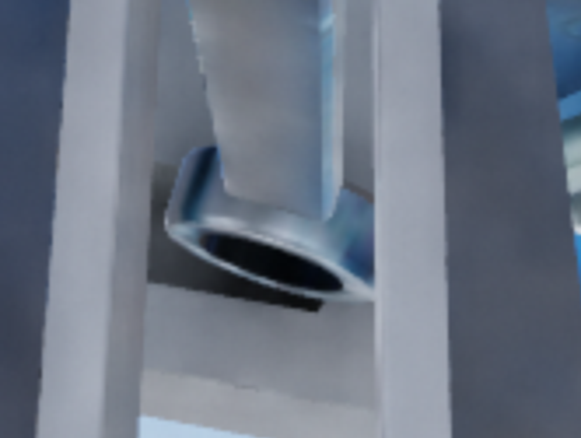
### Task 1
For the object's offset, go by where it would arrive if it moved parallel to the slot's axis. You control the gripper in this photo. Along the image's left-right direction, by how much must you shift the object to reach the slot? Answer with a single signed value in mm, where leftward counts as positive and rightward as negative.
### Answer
+8.3 mm

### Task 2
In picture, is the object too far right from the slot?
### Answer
Yes

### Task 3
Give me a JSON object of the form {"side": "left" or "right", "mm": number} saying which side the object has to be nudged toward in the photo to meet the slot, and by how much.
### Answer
{"side": "left", "mm": 8.3}

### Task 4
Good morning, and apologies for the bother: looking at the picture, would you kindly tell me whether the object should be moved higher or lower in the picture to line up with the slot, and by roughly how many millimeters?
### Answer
Higher, by 3.4 mm

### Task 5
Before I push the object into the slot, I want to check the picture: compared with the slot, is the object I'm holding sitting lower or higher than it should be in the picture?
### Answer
lower

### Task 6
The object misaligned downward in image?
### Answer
Yes

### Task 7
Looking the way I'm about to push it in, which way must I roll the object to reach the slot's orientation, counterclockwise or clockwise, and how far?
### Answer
Counterclockwise, 6°.
